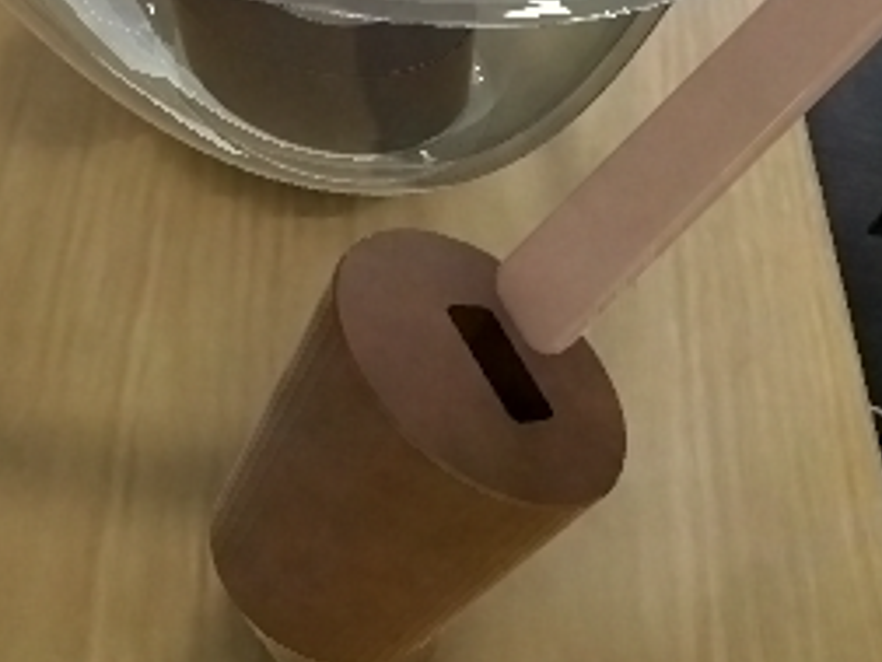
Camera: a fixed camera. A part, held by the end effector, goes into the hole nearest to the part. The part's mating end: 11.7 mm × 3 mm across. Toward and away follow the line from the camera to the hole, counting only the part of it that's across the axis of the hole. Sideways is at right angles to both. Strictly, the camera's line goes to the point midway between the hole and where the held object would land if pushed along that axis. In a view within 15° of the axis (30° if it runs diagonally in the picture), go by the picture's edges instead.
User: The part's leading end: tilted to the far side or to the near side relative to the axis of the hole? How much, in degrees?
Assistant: Near side, 8°
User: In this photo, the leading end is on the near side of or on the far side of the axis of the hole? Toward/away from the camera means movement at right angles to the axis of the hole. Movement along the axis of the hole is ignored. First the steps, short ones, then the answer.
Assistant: Leading end at (517, 321), hole at (501, 362)
Gap along the axis ≈ 3.8 mm
Pushed straight in, it lands at (499, 344)
Its miss has a component of 12.7 px to the far side
Scale that way ≈ 4.83 px/mm
Offset = 12.7 / 4.83 = 2.6 mm
Answer: Far side
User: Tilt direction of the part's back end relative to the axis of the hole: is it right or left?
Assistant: Right
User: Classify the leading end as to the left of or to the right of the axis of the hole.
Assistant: Left
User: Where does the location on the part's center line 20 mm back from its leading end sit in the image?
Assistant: (653, 187)
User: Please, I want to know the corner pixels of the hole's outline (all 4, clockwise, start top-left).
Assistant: (442, 304), (489, 305), (557, 417), (514, 424)
